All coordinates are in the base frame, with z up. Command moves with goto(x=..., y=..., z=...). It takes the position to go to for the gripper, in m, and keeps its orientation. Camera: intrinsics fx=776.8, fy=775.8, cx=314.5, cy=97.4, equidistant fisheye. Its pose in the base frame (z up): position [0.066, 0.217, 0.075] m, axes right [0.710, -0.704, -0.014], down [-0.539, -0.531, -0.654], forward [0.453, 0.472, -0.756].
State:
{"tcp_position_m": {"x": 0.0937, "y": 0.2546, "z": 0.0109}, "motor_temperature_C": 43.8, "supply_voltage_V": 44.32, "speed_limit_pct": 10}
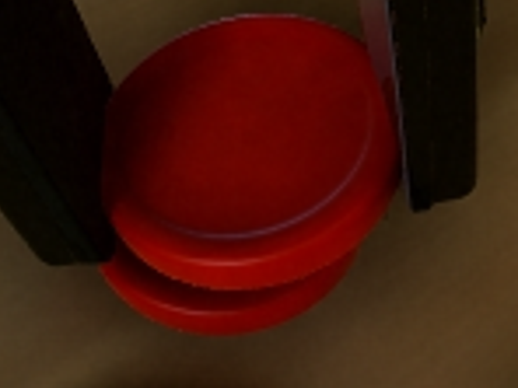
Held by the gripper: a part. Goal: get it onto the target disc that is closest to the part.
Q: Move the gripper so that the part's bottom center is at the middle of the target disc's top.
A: goto(x=0.0908, y=0.2569, z=0.0067)
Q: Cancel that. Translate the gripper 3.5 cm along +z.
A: goto(x=0.0937, y=0.2546, z=0.0459)
